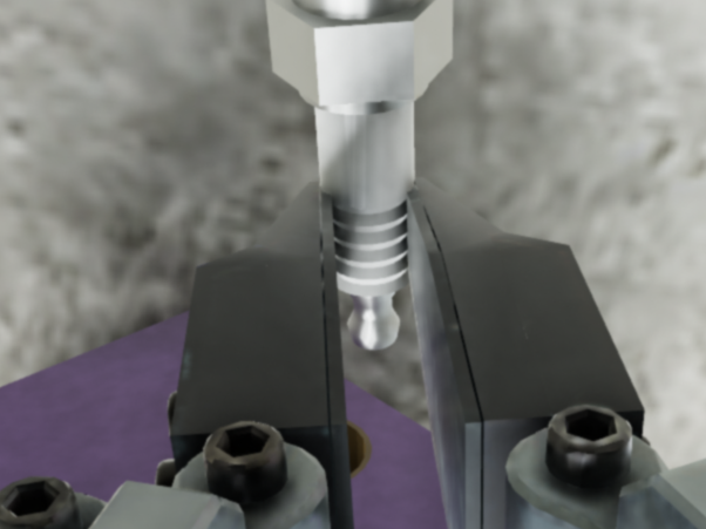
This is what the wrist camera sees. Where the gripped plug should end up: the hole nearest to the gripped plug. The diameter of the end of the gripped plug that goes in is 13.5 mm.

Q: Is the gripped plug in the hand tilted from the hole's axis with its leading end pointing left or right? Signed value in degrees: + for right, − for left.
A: 0.9
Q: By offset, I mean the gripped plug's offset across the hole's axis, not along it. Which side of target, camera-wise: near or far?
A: Near.
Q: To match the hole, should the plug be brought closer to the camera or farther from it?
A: Farther
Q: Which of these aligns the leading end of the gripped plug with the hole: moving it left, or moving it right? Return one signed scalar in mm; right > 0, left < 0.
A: -10
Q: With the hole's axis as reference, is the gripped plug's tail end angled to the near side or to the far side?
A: near side
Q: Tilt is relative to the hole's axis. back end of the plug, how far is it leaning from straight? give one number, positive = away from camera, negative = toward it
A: -8.9°
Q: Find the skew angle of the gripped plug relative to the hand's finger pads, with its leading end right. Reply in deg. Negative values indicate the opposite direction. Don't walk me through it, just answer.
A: 0.4
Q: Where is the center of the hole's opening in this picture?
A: (305, 450)
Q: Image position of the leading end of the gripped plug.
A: (374, 335)
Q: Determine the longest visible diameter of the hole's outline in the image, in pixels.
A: 121
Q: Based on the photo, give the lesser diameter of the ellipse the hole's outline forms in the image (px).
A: 71
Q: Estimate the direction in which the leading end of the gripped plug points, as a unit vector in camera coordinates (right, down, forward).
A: [0.07, 0.76, 0.65]
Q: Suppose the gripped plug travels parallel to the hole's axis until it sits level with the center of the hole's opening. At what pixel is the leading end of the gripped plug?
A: (378, 458)
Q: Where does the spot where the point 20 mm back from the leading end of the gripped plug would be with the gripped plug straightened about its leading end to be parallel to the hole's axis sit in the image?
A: (369, 184)
